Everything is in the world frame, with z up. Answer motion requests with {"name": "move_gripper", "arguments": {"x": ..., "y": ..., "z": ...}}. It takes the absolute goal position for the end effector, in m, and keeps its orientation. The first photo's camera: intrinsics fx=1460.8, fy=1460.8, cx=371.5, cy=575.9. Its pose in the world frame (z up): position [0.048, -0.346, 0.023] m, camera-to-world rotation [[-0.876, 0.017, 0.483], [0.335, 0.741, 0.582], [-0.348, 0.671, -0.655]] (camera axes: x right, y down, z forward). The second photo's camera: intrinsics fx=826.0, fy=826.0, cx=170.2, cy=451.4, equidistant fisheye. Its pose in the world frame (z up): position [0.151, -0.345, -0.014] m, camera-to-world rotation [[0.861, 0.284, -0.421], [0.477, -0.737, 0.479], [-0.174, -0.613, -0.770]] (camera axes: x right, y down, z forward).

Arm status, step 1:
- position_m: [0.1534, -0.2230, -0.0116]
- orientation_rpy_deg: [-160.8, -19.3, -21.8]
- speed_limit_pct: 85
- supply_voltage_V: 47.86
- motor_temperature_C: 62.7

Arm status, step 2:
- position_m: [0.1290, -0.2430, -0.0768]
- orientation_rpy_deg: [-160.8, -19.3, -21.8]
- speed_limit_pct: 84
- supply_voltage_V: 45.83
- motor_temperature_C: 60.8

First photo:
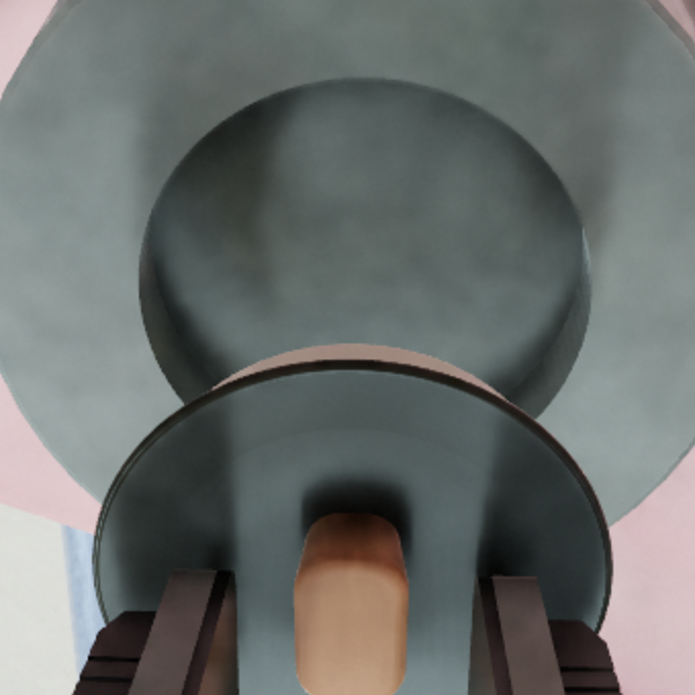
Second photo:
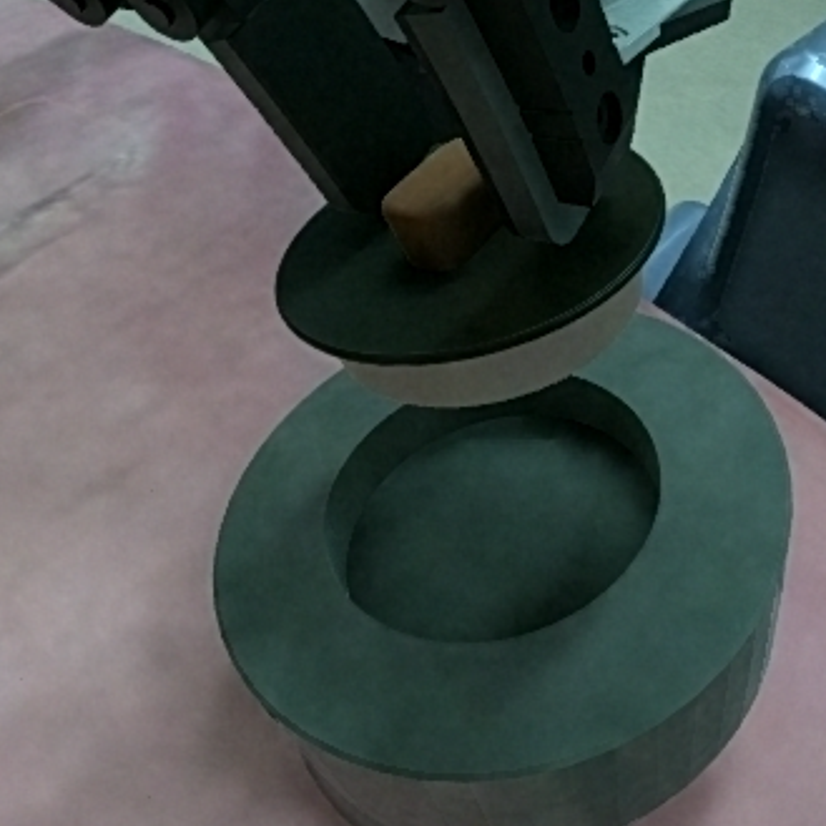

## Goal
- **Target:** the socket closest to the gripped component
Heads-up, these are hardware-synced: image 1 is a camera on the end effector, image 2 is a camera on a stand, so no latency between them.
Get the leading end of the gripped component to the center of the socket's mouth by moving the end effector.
{"name": "move_gripper", "arguments": {"x": 0.1360, "y": -0.2546, "z": -0.1088}}

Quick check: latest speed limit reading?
84%

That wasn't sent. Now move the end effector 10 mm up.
{"name": "move_gripper", "arguments": {"x": 0.1290, "y": -0.2430, "z": -0.0668}}
